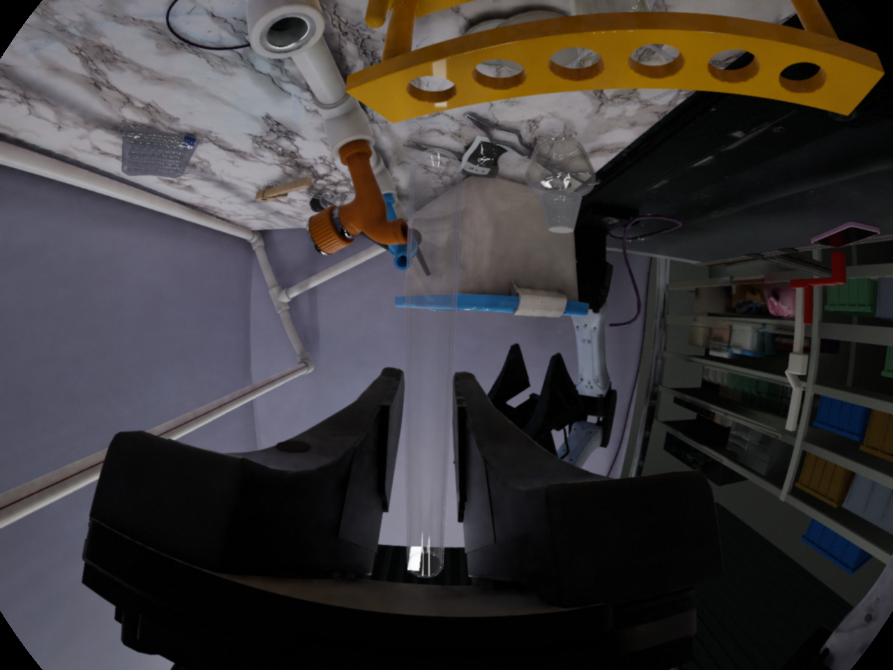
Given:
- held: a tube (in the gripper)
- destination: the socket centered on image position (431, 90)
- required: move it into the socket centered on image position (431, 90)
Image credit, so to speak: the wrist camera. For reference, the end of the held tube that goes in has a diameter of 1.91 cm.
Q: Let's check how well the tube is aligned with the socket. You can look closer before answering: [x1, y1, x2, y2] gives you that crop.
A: [330, 0, 680, 350]
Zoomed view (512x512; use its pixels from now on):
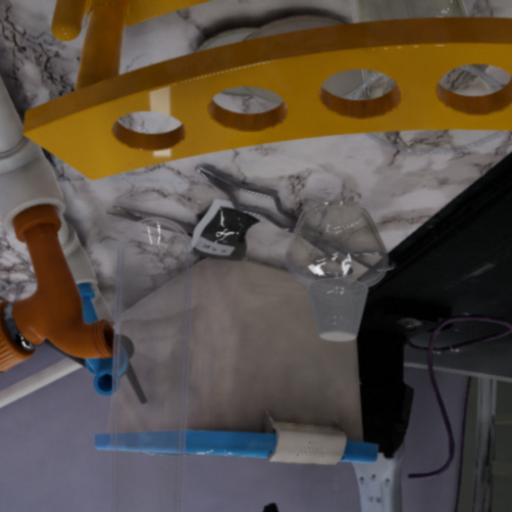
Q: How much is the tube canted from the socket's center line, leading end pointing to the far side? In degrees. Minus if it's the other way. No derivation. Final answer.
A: -9
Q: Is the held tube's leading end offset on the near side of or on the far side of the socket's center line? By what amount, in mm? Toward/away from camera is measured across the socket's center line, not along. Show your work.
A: Leading end at [157, 218], socket at [148, 132]
Gap along the axis ≈ 37.0 mm
Pushed straight in, it lands at [163, 109]
Its miss has a component of 23.4 px to the near side
Scale that way ≈ 1.84 px/mm
Offset = 23.4 / 1.84 = 12.7 mm
So: Near side, 12.7 mm
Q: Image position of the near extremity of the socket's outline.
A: [149, 111]
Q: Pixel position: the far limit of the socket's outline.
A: [147, 150]
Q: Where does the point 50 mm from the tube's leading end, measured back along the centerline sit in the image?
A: [149, 406]
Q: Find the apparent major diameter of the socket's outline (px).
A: 72 px
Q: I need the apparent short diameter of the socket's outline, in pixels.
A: 38 px
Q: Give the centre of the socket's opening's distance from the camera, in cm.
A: 17.3 cm
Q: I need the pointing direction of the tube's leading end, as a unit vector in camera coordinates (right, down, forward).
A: [0.04, -0.97, -0.22]
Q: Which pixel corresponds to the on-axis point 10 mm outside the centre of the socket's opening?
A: [146, 158]
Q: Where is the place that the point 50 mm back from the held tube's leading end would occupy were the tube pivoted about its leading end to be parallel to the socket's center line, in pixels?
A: [147, 405]
